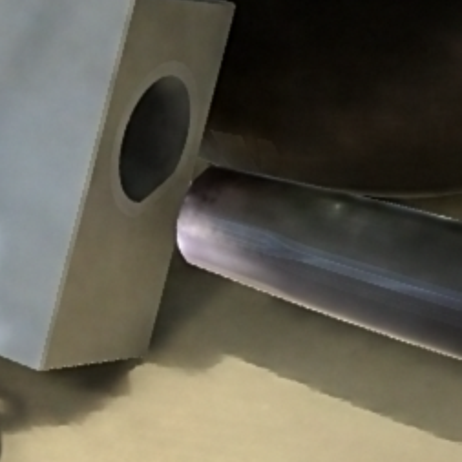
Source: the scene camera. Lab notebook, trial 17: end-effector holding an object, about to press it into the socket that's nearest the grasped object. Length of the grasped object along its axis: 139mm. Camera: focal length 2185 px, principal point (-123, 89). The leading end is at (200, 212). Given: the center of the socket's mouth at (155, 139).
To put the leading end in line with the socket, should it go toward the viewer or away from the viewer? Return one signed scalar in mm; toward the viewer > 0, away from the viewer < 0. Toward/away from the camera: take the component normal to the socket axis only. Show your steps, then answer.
Leading end at (200, 212), socket at (155, 139)
Gap along the axis ≈ 9.0 mm
Pushed straight in, it lands at (150, 196)
Its miss has a component of 13.5 px away from the viewer
Scale that way ≈ 3.02 px/mm
Offset = 13.5 / 3.02 = 4.5 mm
Answer: 4.5
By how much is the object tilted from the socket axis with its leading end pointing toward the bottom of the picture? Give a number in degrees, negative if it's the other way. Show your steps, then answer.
Leading end at (200, 212)
30 mm back along its center line: (379, 265)
If it were straight, that would be at (378, 273)
The difference has a component of 7.3 px toward the top of the picture
At about 6.89 px/mm, that's 7.3 / 6.89 = 1.1 mm
Its rear end leans asin(1.1 / 30) = 2° that way, so its leading end points toward the bottom of the picture
Answer: 2
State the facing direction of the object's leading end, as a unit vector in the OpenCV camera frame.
[-0.78, -0.22, 0.59]
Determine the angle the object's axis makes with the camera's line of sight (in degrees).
63°
